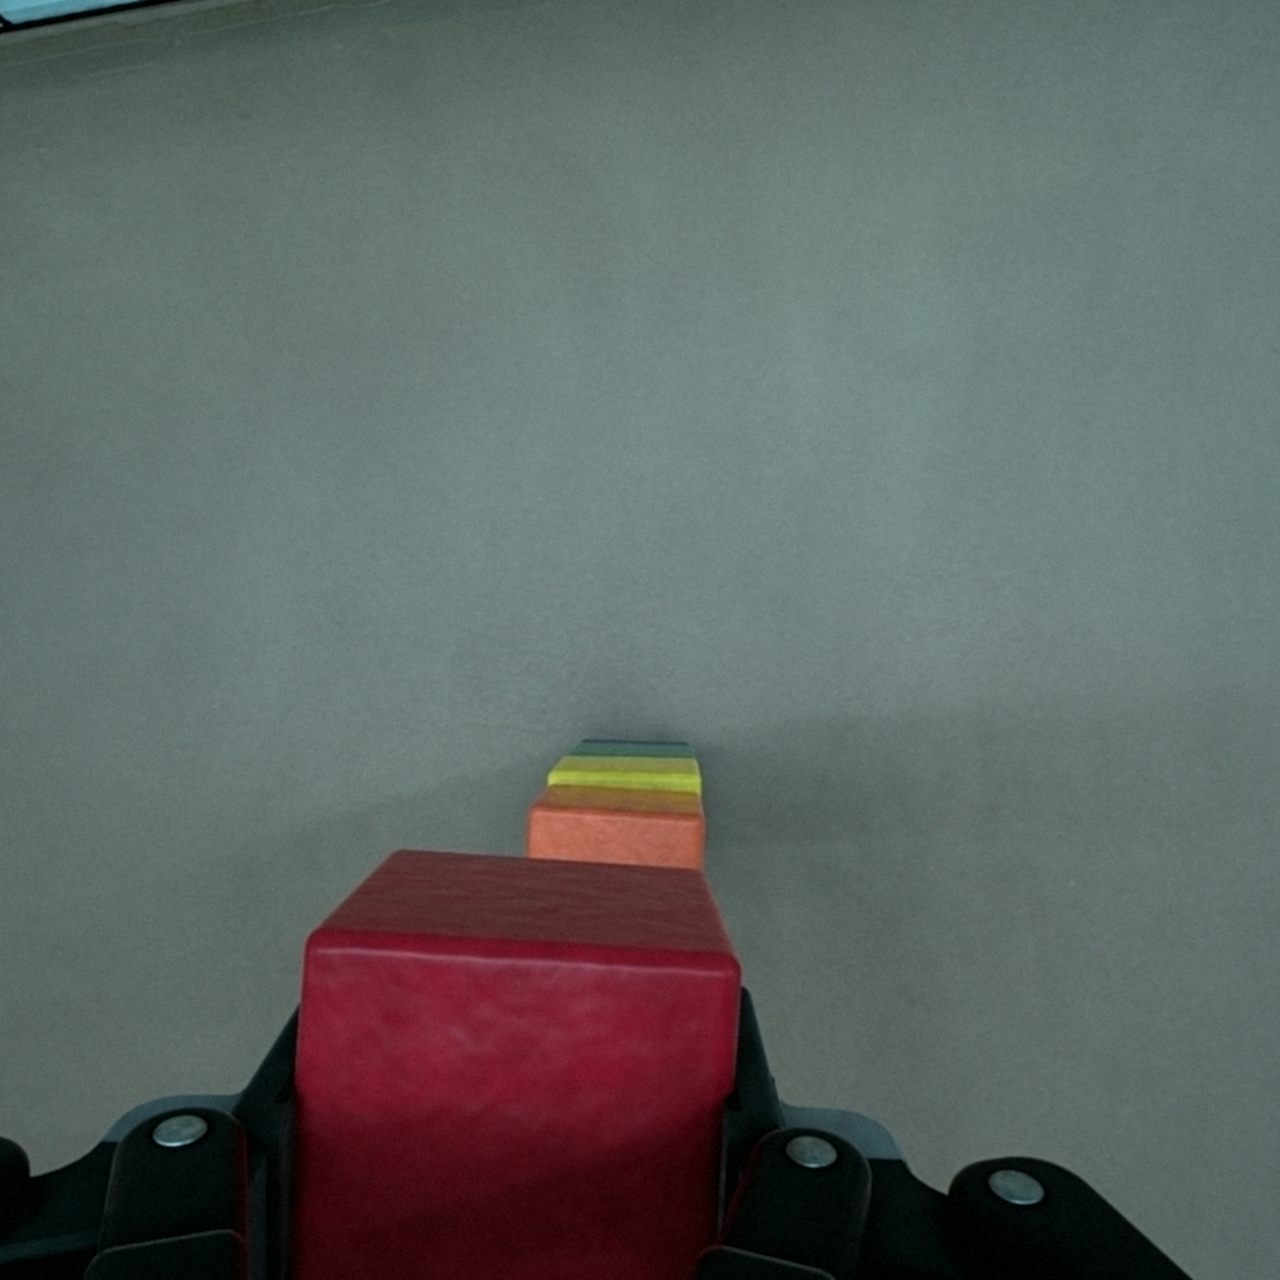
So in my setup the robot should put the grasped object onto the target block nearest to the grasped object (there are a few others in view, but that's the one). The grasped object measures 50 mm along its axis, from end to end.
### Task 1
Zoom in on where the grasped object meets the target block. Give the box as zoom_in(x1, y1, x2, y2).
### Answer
zoom_in(160, 560, 880, 1280)
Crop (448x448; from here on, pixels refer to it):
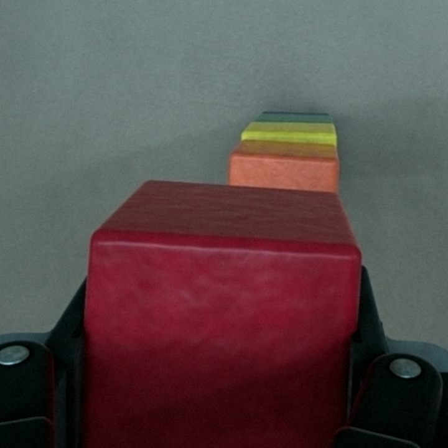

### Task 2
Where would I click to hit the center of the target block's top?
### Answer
(280, 212)

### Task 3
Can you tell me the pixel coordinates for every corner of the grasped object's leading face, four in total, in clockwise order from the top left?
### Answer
(143, 178), (340, 191), (326, 387), (130, 376)

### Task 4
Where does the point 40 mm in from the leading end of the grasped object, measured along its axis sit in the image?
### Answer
(221, 354)

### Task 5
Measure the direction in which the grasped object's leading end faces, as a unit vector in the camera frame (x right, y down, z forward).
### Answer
[-0.02, -0.01, 1.00]

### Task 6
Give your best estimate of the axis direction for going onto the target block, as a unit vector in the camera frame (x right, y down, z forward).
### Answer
[0.03, 0.00, 1.00]

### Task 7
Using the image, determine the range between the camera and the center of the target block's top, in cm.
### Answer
32.7 cm

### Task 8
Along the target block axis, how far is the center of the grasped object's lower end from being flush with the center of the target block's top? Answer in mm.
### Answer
Hard to tell from nearly end-on: probably 139 to 172 mm. A side view would settle it.

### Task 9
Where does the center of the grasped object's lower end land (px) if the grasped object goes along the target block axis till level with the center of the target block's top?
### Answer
(273, 175)

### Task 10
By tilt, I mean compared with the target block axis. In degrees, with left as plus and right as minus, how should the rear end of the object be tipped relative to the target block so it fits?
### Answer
+3°

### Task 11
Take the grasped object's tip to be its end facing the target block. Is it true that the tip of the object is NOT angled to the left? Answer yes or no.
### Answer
no

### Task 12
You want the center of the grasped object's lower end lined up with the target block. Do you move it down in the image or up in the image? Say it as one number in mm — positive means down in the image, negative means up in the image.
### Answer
17

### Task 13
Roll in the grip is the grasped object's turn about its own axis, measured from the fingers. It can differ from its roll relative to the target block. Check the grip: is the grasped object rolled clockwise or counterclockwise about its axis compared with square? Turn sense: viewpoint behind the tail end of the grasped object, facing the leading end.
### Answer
Clockwise
